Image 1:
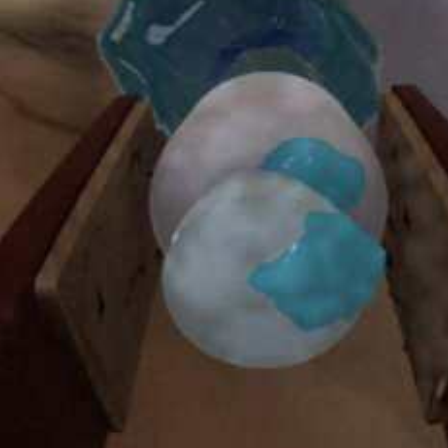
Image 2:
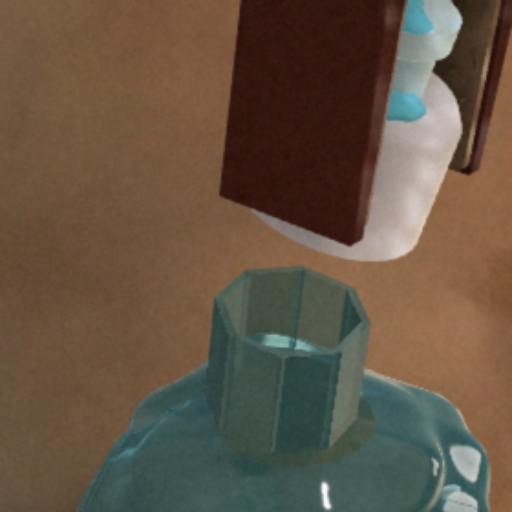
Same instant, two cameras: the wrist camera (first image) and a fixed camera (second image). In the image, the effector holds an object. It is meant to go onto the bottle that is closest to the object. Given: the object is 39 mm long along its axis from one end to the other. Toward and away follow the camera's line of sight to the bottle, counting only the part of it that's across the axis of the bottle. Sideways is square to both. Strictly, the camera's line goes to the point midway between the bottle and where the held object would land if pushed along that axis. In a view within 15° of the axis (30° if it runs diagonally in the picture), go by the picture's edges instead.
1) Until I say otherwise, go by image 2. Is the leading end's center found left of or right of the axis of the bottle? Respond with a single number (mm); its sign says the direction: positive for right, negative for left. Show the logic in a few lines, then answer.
Leading end at (328, 203), bottle at (292, 310)
Gap along the axis ≈ 17.6 mm
Pushed straight on, it lands at (316, 292)
Its miss has a component of 21.2 px right
Scale that way ≈ 6.12 px/mm
Offset = 21.2 / 6.12 = 3.5 mm
=> +3.5

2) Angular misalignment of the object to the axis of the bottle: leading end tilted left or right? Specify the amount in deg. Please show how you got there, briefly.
Leading end at (328, 203)
30 mm back along its center line: (391, 42)
If it were straight, that would be at (349, 39)
The difference has a component of 42.6 px right
At about 6.58 px/mm, that's 42.6 / 6.58 = 6.5 mm
Its rear end leans asin(6.5 / 30) = 13° that way, so its leading end points left
=> Left, 13°

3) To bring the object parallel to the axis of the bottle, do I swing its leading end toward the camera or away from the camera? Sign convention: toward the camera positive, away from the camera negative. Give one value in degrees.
-5

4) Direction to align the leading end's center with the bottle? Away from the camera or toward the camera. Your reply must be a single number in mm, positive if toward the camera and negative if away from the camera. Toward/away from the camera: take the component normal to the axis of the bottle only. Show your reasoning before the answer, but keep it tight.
Image 2: leading end at (328, 203), bottle at (292, 310)
Image 1: leading end at (268, 165), bottle at (286, 126)
Let g be the gap along the axis, d the offset away from image 2's camera, and s the offset to the right in image 2
s ≈ 3.5 mm
In image 2 it looks 17.6 mm out along the axis: 0.8 g + 0.59 d = 17.6
In image 1 it looks -5.9 mm across the axis (right is positive): -1.0 d - 0.01 s = -5.9
Solving: g = 17.7 mm, d = 5.9 mm
=> +5.9
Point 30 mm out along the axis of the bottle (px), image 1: (329, 199)
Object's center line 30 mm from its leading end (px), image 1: (268, 247)
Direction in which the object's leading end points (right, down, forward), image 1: [-0.02, -0.36, 0.93]
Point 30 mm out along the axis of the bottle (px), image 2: (311, 155)
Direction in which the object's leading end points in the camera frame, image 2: [-0.35, 0.77, 0.54]
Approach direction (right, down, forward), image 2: [-0.13, 0.76, 0.63]
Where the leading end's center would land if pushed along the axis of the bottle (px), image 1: (252, 127)

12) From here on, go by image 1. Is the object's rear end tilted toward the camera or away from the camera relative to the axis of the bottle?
Toward

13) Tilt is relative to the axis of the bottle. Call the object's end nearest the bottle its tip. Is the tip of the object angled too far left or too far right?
Too far right

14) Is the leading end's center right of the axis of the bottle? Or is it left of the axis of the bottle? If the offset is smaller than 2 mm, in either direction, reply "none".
Left

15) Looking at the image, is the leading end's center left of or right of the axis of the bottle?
Left
